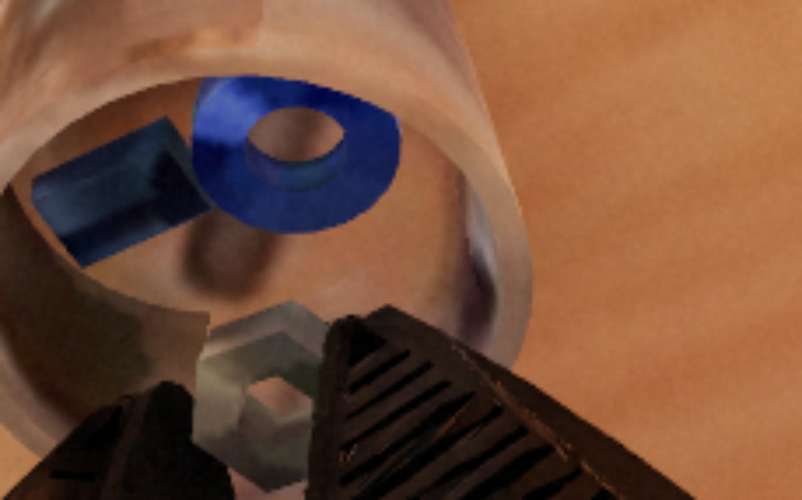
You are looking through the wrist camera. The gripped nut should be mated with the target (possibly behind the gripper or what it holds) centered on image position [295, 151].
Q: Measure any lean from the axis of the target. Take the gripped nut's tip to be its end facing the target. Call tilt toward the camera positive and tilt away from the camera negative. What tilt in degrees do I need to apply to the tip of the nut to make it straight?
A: +14°
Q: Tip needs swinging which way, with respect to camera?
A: Toward the camera.
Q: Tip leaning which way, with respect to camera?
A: Away from the camera.
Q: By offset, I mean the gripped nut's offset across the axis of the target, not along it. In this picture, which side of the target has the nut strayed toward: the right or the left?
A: It has strayed toward the left.
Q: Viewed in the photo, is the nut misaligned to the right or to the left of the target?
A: Left
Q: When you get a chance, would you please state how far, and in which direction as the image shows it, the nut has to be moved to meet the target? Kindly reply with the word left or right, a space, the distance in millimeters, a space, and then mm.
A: right 0.7 mm
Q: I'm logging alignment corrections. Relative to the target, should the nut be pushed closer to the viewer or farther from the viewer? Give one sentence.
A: It should be pushed closer to the viewer.
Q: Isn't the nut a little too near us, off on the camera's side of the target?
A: No
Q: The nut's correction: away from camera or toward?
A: Toward the camera.
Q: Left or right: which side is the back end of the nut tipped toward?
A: Left
